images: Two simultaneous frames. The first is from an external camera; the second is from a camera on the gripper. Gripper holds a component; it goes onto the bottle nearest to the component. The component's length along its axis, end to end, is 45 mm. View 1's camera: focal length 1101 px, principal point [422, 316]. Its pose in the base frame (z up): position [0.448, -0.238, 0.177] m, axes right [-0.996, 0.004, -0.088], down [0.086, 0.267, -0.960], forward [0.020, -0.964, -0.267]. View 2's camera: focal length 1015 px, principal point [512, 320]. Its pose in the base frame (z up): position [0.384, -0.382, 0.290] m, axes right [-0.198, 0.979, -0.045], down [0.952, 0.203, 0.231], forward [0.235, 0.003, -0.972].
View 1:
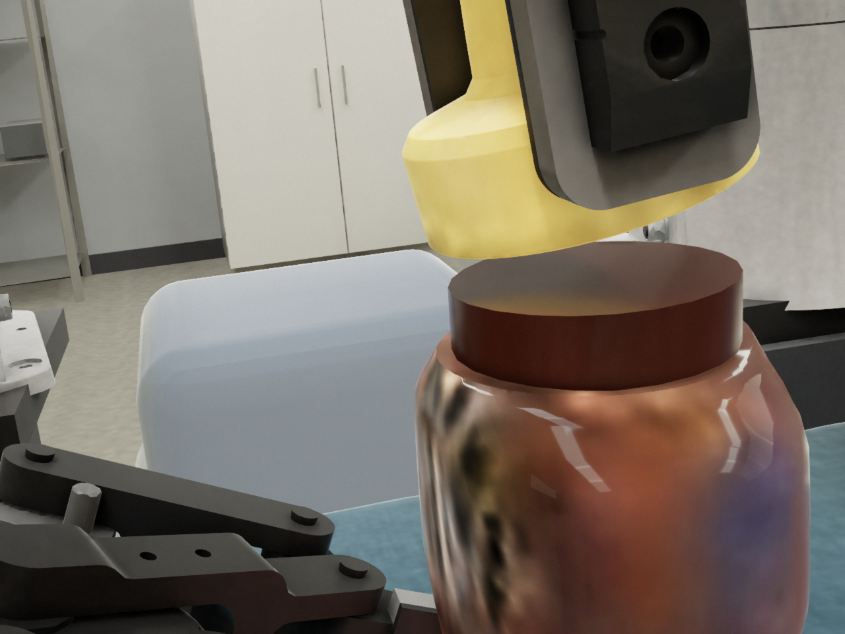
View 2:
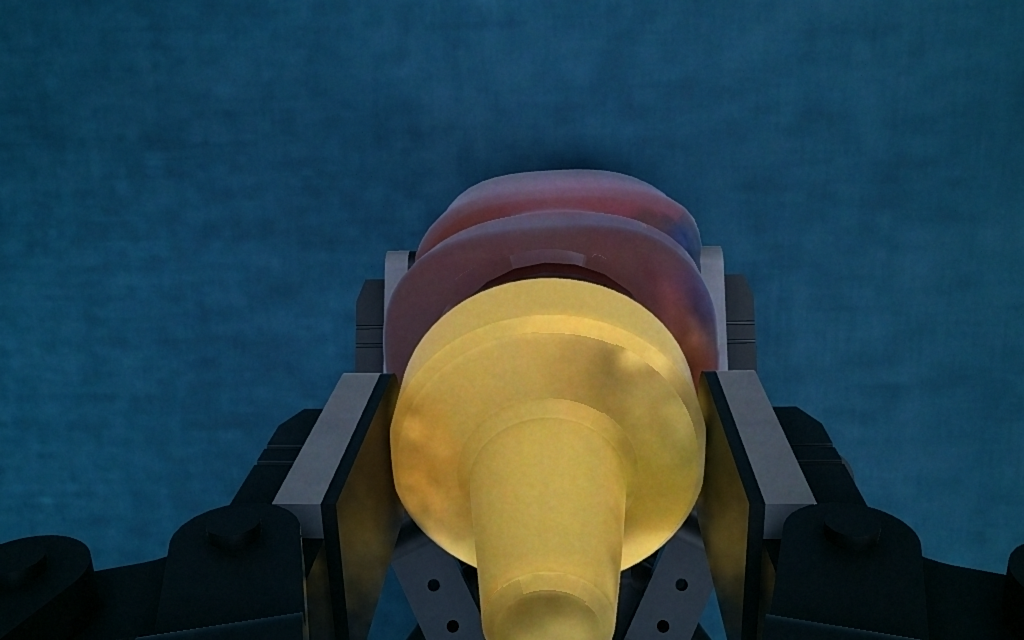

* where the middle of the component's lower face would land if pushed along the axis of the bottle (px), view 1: [592, 271]
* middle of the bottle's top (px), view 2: [550, 392]

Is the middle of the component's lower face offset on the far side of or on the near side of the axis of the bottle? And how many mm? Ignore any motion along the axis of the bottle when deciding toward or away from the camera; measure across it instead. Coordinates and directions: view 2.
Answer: near side, 0.3 mm

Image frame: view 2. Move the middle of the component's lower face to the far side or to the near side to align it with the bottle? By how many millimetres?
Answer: far side, 0.3 mm

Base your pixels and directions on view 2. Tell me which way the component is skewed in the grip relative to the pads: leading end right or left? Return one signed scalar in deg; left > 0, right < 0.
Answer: 1
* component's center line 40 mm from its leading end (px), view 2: [546, 611]
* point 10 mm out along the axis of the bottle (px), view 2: [550, 413]
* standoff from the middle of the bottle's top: 9.6 mm
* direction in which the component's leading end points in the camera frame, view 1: [0.32, 0.90, 0.31]
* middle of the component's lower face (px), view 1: [589, 197]

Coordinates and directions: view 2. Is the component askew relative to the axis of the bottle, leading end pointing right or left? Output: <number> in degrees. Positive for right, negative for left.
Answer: -1
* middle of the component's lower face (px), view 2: [547, 410]
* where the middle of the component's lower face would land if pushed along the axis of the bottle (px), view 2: [548, 389]

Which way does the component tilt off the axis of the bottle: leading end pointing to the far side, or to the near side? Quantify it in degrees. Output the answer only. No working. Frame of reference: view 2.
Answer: near side, 14°

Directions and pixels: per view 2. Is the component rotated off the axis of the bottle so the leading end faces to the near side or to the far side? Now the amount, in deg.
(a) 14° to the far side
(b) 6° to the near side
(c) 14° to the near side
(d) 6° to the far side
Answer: c
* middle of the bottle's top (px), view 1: [591, 272]

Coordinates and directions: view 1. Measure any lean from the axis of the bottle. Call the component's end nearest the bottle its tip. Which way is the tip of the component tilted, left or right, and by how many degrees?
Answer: Right, 13 degrees

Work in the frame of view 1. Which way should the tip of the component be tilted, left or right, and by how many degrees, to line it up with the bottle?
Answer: Left, 13 degrees
